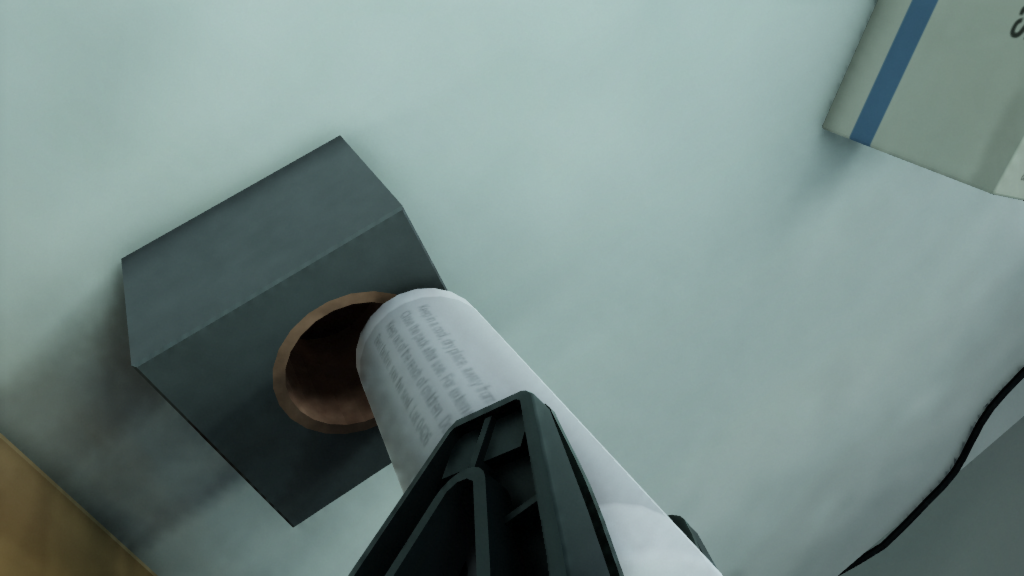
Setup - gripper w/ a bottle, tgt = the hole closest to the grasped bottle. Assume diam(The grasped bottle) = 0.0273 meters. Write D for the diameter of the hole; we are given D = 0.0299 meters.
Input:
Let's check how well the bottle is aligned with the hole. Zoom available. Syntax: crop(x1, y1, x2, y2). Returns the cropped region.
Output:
crop(210, 156, 630, 576)
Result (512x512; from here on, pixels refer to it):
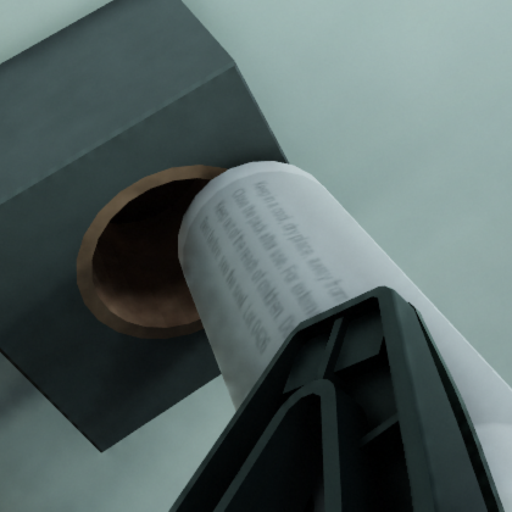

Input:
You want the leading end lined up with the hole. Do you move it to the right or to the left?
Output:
left

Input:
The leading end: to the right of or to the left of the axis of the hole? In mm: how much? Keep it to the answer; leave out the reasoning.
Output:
right, 12.7 mm

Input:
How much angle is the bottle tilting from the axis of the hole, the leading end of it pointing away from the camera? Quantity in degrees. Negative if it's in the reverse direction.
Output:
14
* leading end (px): (257, 234)
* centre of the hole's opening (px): (181, 255)
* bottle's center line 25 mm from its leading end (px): (296, 297)
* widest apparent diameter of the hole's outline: 181 px
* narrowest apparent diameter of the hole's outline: 139 px
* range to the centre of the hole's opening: 15.8 cm
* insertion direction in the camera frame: [-0.45, -0.46, 0.77]
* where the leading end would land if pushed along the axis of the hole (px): (246, 218)
